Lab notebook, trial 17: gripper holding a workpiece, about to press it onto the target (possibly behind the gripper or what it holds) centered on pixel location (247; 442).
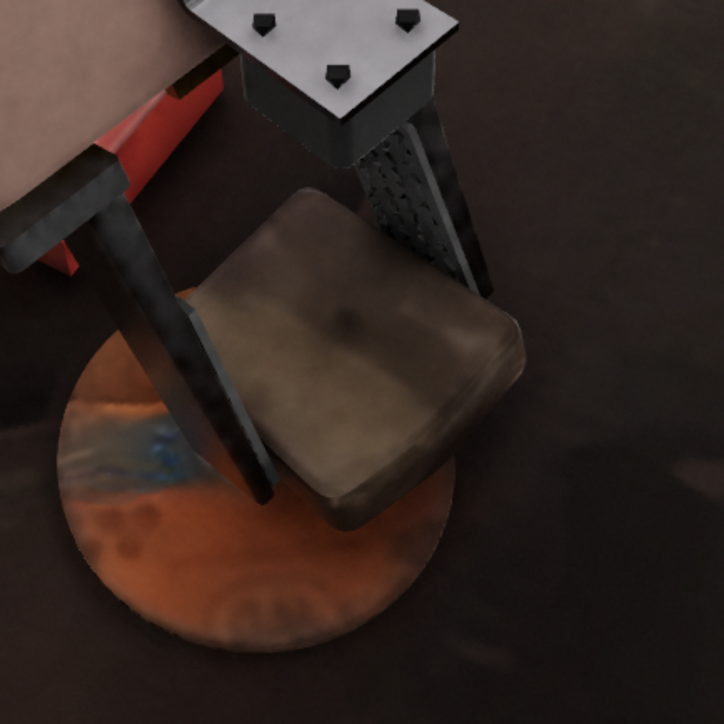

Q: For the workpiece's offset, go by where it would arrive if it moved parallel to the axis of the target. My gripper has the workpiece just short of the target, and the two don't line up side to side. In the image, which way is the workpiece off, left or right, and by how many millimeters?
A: Right, 23.6 mm
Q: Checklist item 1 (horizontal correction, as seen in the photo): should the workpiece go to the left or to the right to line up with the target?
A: Left
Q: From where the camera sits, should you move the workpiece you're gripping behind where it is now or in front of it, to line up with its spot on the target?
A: In front
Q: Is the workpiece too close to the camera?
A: No.
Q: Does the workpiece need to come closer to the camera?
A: Yes.
